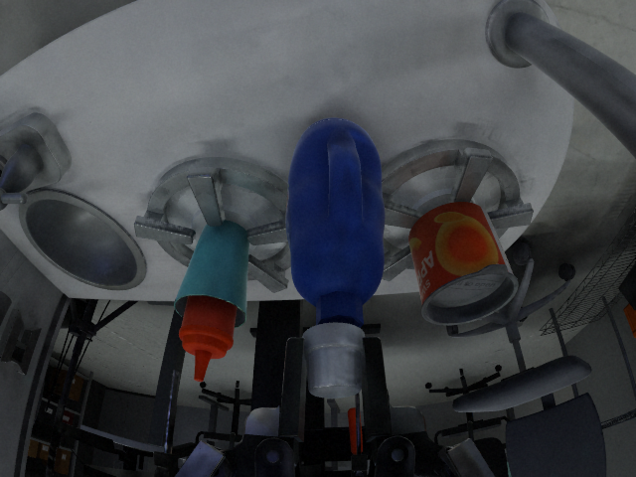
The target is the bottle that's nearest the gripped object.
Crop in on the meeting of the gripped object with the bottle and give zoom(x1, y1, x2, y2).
zoom(240, 280, 400, 440)
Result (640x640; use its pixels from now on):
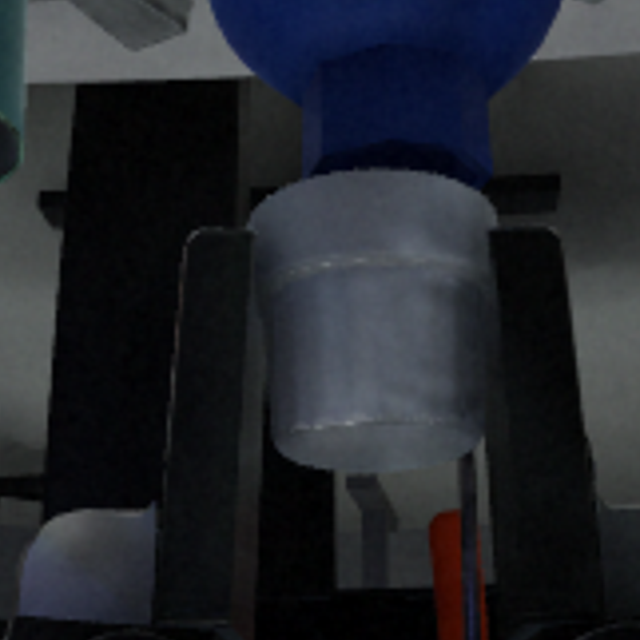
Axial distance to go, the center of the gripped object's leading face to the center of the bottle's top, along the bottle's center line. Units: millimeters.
5.6 mm
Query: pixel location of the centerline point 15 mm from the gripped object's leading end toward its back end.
(375, 364)
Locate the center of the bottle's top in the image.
(397, 182)
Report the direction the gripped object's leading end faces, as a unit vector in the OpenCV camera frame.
[0.00, -0.73, 0.69]
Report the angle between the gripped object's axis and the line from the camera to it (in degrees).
64
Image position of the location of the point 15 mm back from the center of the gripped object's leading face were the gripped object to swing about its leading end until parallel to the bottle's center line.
(375, 366)
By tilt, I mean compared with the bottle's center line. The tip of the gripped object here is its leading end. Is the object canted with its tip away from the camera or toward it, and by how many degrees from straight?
Tip away from the camera, 3°
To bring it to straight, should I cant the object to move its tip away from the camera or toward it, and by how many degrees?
Tip toward the camera, 3°
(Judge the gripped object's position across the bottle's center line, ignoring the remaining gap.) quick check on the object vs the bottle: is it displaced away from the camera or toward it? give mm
toward the camera, 2.6 mm
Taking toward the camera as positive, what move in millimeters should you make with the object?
-2.6 mm
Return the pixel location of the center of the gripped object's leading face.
(372, 223)
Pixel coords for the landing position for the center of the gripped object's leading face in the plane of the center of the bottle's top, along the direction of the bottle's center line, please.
(370, 173)
